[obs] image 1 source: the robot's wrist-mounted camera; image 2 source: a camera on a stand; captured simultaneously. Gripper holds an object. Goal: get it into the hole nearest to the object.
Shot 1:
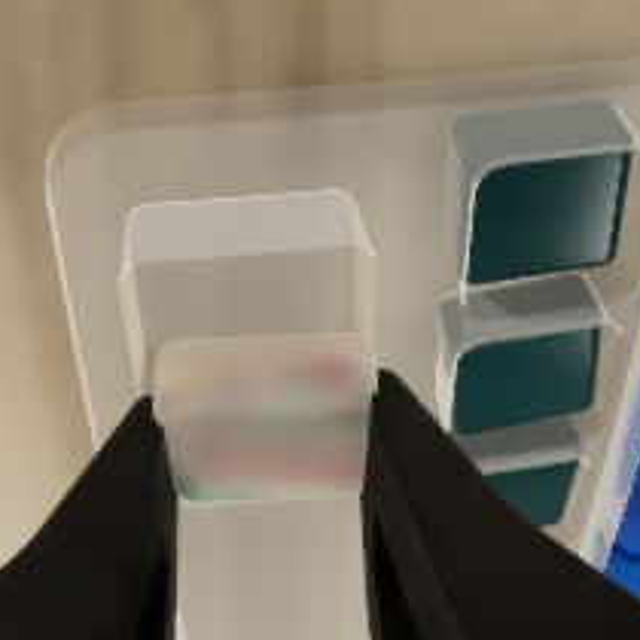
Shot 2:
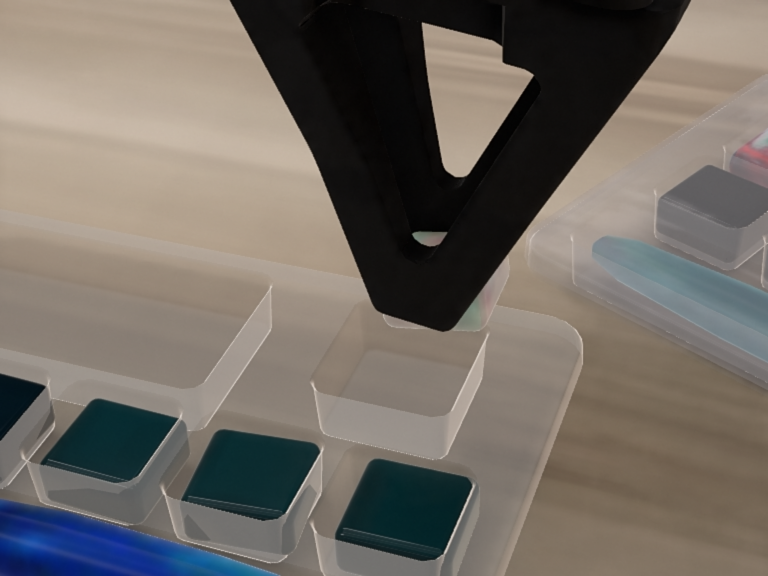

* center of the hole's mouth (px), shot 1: (252, 342)
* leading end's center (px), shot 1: (269, 380)
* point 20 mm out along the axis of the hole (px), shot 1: (269, 476)
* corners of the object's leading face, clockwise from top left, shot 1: (155, 331), (370, 321), (370, 421), (179, 430)
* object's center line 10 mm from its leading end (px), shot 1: (271, 464)
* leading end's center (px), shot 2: (449, 304)
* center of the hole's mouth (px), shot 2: (401, 354)
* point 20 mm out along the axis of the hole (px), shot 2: (399, 268)
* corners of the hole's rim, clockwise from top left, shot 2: (362, 296), (493, 322), (446, 419), (305, 388)
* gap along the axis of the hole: 14.8 mm
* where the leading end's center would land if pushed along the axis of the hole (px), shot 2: (449, 366)
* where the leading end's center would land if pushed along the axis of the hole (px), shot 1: (255, 283)
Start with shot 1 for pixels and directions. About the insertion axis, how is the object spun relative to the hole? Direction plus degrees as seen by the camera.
CCW 3°
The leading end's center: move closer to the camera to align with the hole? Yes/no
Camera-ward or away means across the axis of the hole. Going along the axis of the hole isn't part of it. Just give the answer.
no
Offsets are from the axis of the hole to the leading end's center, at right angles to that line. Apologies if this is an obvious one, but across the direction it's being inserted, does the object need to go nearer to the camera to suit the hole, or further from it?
further
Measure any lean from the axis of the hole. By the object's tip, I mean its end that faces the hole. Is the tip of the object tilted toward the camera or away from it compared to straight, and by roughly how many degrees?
Toward the camera, 8°
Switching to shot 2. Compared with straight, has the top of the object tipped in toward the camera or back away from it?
It has tipped 7 degrees back away from the camera.
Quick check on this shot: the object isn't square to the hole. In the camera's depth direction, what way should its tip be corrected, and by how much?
Away from the camera, 7°
